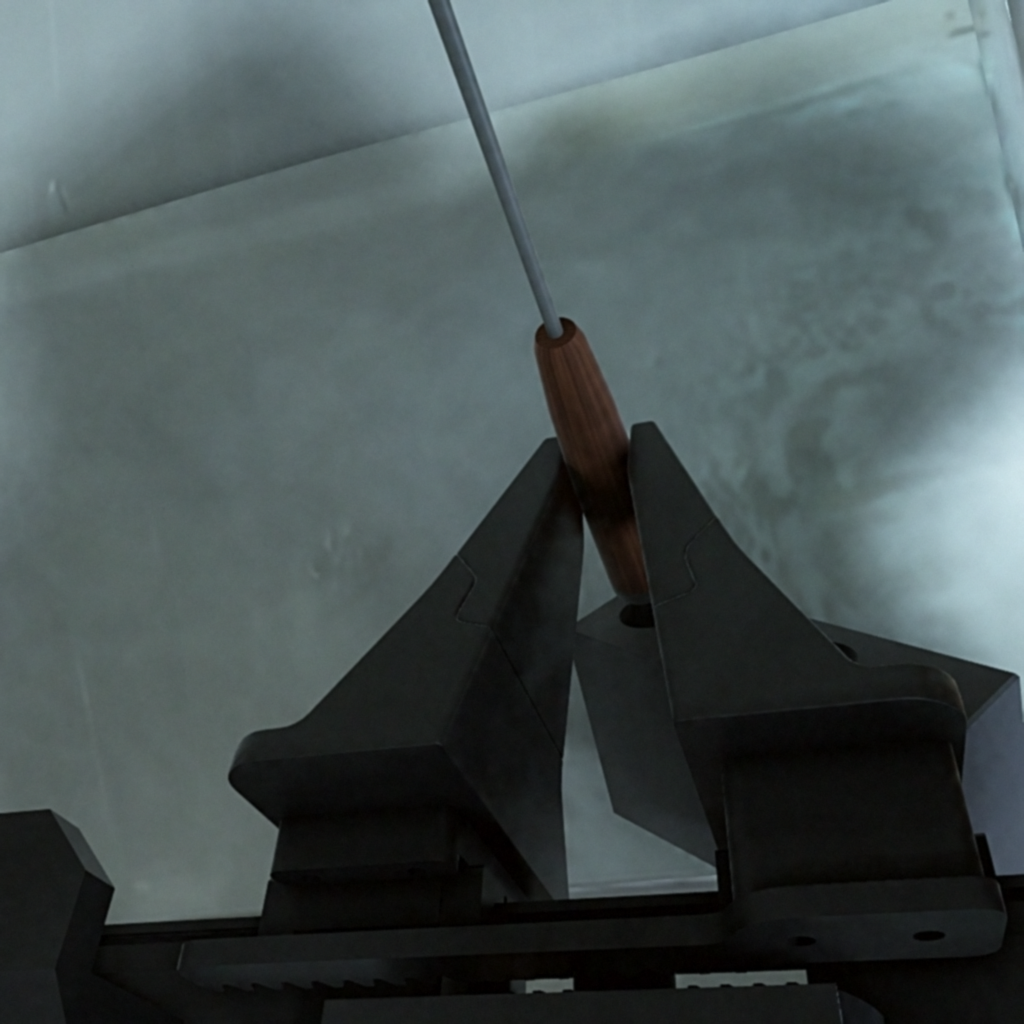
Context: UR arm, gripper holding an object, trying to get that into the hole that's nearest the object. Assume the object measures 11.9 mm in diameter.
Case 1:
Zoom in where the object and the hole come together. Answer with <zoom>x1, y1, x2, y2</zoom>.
<zoom>500, 380, 830, 710</zoom>
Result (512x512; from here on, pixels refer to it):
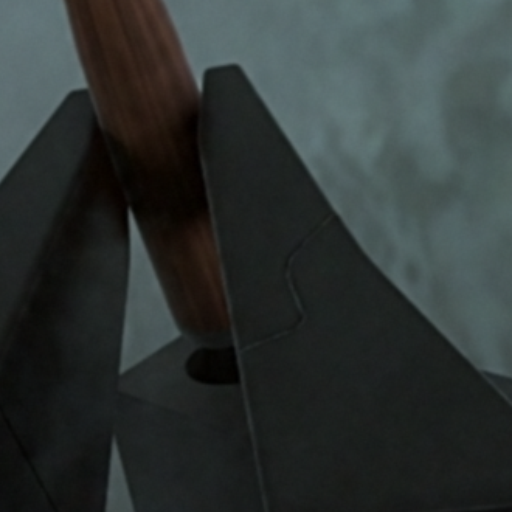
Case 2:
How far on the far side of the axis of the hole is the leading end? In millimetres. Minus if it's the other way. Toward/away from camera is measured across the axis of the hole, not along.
2
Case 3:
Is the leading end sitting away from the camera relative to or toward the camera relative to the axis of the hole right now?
away
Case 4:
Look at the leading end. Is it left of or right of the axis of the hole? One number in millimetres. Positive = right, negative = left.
0
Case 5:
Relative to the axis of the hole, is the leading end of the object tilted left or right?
right
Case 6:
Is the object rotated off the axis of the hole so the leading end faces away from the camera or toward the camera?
away
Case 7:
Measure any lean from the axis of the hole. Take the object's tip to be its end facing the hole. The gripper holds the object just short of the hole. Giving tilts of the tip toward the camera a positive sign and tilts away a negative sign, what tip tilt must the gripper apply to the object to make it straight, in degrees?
+31°
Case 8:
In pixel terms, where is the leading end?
x=222, y=314
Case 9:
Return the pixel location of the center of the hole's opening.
x=234, y=358
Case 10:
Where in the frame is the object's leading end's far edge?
x=212, y=277
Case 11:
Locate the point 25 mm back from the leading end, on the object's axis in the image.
x=183, y=203
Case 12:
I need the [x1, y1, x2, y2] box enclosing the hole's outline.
[184, 333, 285, 385]
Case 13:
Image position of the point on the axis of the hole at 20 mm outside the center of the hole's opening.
x=202, y=215
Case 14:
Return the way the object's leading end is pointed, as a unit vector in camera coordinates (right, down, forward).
[0.28, 0.56, 0.78]
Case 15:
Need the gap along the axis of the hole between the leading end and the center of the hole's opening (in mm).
6
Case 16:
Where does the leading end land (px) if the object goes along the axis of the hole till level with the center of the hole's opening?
x=231, y=353
